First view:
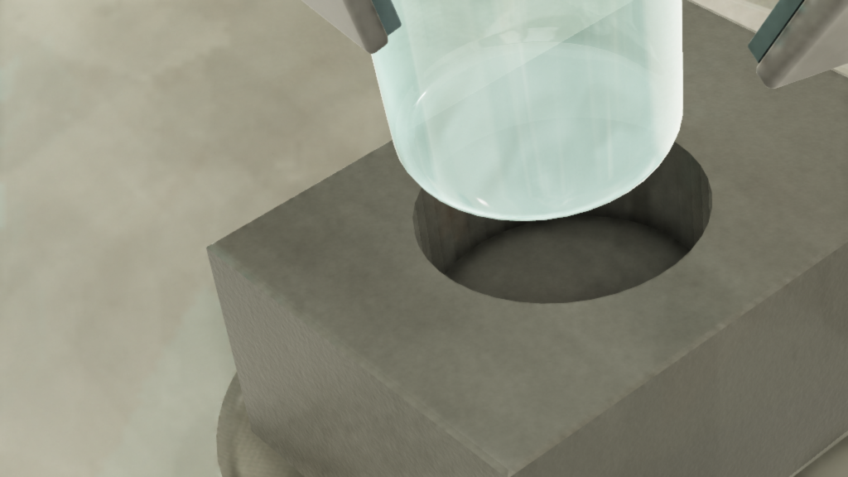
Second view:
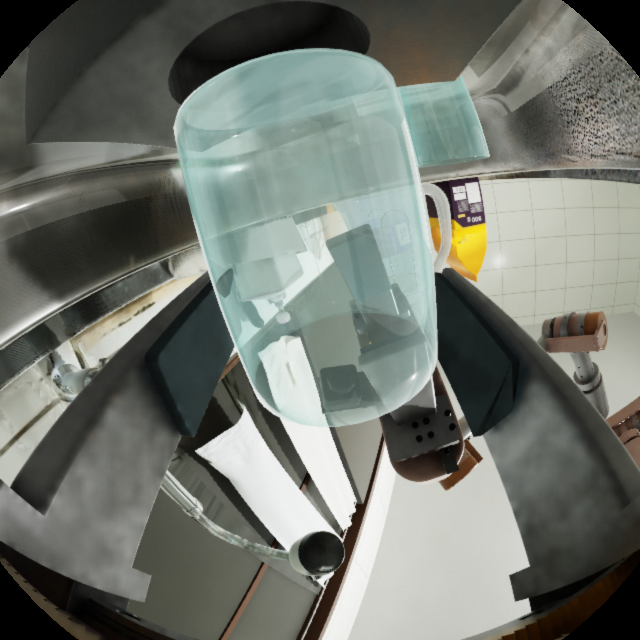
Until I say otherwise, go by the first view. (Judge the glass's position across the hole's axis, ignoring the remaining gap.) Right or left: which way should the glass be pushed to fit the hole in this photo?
It should be pushed to the right.

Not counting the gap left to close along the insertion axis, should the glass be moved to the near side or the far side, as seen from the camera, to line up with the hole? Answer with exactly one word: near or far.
near

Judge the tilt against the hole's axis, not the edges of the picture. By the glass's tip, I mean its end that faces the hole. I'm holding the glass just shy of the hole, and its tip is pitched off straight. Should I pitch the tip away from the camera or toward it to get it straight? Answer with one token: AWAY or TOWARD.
TOWARD

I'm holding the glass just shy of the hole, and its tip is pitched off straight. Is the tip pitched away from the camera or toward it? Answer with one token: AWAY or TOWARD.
AWAY
